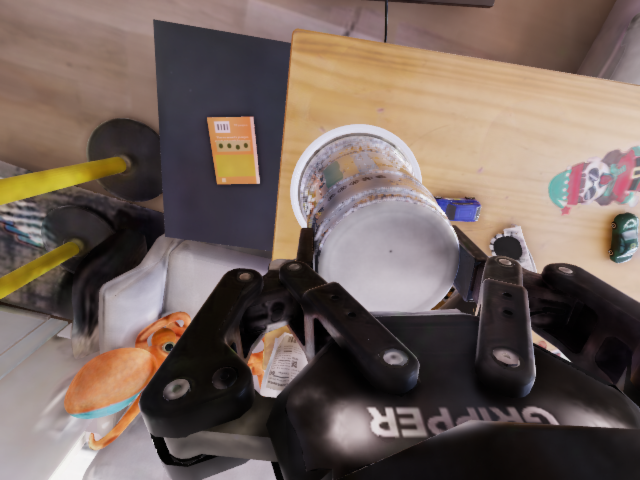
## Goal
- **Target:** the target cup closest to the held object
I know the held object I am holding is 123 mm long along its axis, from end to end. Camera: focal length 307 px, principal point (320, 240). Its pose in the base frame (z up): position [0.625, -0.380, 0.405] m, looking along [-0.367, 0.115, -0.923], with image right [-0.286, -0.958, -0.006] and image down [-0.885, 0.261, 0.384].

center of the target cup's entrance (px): (356, 194)
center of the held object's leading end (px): (356, 194)
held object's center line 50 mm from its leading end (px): (364, 214)
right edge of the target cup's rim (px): (418, 194)
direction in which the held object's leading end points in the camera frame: [0.00, -0.41, 0.91]
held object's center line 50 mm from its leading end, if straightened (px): (364, 212)
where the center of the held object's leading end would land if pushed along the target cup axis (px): (353, 188)
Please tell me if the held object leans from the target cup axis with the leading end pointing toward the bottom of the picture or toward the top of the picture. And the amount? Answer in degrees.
up, 1°
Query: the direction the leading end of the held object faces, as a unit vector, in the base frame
[0.03, 0.00, -1.00]
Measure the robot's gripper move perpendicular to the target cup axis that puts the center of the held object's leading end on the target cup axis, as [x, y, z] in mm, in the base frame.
[-5.8, -0.5, 0.0]
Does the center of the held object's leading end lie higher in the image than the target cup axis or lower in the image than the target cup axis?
higher
